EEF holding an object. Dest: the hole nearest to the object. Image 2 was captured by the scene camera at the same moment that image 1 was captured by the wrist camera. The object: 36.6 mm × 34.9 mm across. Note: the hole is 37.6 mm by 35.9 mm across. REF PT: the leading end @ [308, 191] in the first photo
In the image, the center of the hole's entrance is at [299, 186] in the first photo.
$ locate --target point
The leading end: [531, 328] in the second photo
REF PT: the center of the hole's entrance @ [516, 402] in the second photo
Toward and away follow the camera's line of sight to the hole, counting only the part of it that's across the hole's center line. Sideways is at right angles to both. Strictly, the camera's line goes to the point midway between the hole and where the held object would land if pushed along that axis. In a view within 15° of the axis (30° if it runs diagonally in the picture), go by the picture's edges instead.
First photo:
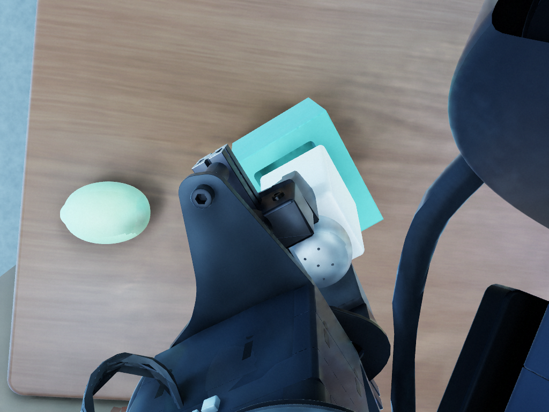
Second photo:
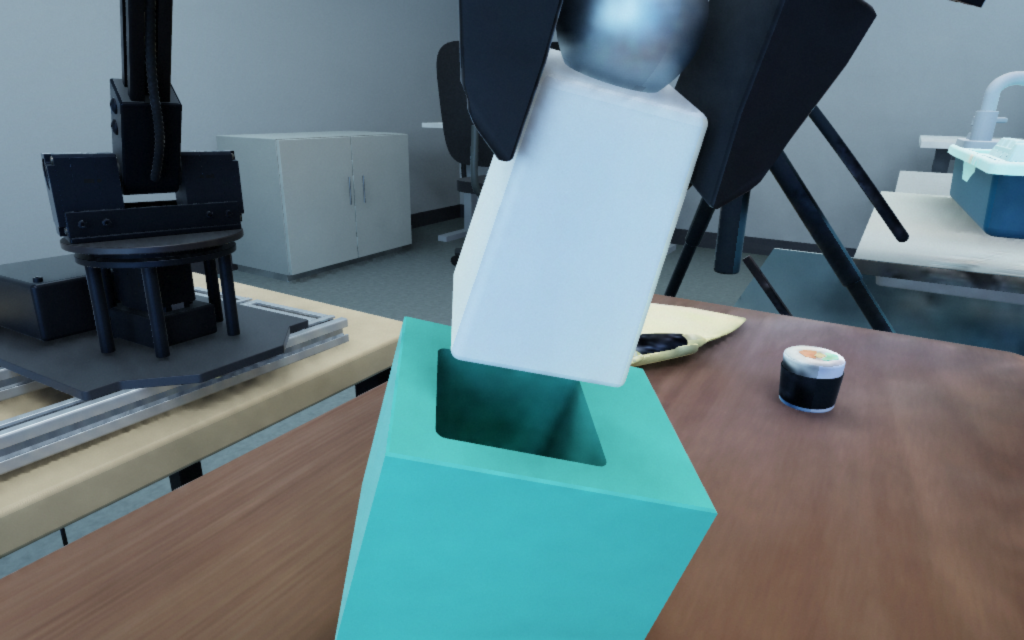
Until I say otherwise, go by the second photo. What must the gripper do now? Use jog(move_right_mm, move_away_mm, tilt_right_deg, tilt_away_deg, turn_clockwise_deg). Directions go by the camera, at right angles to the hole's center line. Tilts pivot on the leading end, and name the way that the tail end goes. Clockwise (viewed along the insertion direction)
jog(2.4, -2.6, 1, 6, 0)
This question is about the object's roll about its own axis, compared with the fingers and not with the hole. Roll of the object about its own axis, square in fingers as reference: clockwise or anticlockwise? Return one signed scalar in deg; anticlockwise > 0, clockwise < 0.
0
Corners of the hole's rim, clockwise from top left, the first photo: [252, 174], [312, 139], [344, 198], [287, 230]
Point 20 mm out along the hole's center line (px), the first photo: [304, 199]
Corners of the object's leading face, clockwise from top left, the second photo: [452, 274], [595, 303], [624, 392], [449, 361]
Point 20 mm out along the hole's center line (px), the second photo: [543, 328]
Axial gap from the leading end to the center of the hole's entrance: 1.8 cm
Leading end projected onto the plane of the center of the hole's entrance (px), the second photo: [508, 393]
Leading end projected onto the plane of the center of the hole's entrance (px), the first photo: [303, 181]
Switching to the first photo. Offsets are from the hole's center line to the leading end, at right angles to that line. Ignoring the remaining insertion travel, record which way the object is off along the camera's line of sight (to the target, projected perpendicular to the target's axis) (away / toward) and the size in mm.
Toward, 2 mm
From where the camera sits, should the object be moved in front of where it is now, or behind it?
behind
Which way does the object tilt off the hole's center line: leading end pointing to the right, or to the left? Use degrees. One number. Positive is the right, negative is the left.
6
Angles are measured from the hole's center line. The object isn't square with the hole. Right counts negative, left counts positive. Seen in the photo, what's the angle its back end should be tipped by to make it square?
-6°
